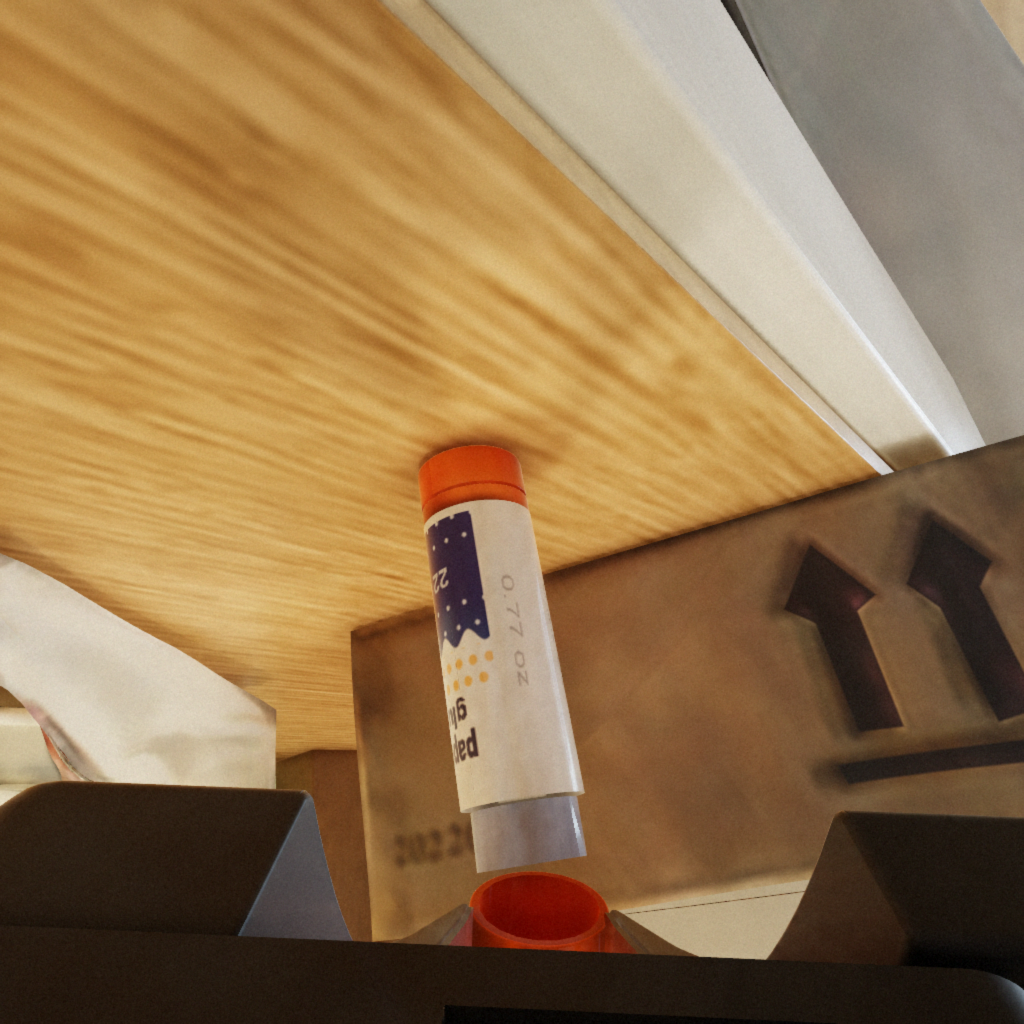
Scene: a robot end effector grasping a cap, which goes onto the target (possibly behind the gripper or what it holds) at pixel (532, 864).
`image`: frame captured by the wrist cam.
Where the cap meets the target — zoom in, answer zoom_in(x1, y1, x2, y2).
zoom_in(350, 790, 580, 1020)
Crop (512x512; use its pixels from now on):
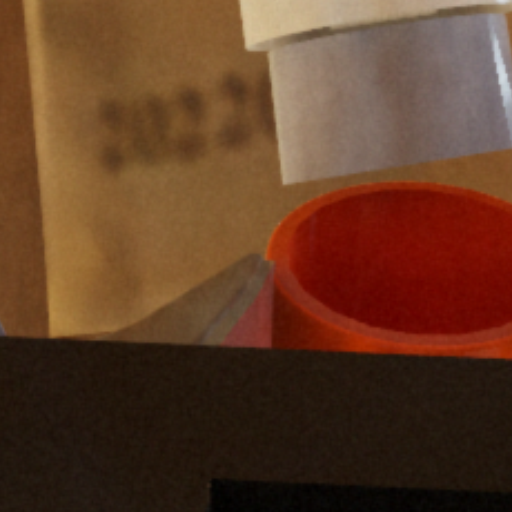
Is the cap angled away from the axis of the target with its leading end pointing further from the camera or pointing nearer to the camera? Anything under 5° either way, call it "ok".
Nearer
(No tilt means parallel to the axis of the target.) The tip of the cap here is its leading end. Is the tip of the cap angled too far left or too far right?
Too far right
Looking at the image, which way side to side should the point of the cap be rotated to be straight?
Left
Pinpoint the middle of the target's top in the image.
[405, 165]
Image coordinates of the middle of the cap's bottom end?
[421, 256]
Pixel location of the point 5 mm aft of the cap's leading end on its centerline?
[418, 313]
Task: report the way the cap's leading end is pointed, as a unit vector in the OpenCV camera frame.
[0.05, -1.00, -0.02]
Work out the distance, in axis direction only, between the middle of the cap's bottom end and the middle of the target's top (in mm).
7.3
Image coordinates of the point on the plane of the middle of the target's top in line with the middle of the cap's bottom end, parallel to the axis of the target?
[408, 164]
